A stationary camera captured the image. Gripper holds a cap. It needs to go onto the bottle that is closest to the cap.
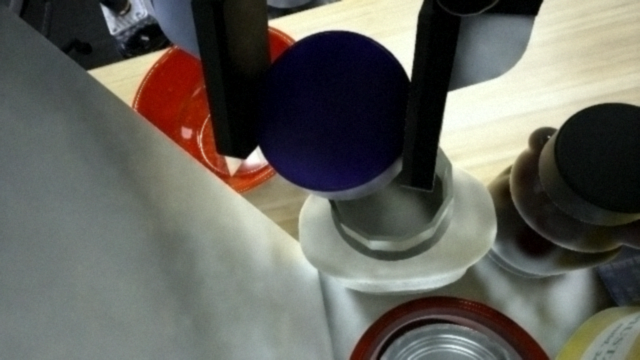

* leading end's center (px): (342, 127)
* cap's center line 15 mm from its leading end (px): (331, 111)
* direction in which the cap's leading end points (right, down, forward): [0.24, 0.13, 0.96]
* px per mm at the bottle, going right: 3.6
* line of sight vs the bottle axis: 20°
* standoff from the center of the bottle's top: 7.7 mm
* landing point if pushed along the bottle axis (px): (345, 138)

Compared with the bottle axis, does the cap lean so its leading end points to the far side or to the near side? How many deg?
far side, 11°

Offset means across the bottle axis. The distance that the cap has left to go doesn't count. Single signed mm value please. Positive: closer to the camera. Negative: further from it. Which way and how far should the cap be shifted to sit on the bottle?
15.6

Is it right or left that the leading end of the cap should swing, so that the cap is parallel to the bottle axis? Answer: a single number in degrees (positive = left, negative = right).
5

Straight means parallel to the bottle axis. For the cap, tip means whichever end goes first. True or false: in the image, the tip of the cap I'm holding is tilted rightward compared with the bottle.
True
